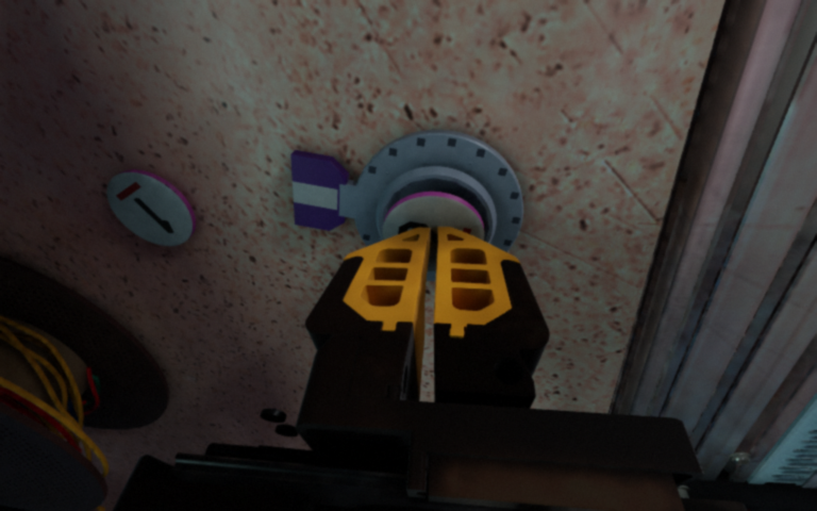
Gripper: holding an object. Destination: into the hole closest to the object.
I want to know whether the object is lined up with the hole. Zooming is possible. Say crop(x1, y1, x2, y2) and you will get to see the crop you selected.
crop(320, 130, 500, 310)
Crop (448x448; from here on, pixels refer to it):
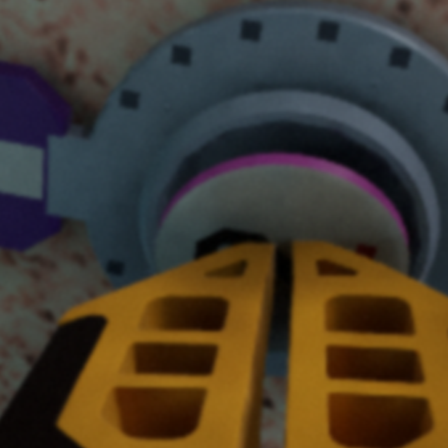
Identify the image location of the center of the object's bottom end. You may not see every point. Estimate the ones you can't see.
(281, 253)
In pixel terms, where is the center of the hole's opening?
(284, 243)
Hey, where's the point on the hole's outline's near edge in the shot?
(299, 124)
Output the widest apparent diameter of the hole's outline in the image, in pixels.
259 px
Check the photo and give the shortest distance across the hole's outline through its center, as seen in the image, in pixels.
216 px
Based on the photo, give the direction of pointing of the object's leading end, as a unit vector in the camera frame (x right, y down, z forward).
[0.10, -0.72, 0.69]
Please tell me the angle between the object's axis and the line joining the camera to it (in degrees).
42°
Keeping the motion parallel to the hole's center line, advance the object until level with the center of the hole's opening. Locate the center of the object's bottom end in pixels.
(283, 240)
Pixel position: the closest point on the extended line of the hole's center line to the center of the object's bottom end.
(283, 256)
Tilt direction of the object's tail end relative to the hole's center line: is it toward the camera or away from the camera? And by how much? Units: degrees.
away, 9°
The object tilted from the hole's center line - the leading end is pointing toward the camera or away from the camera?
toward
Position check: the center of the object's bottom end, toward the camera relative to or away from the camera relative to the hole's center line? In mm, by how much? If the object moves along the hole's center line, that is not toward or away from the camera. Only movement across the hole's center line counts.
toward, 0.5 mm
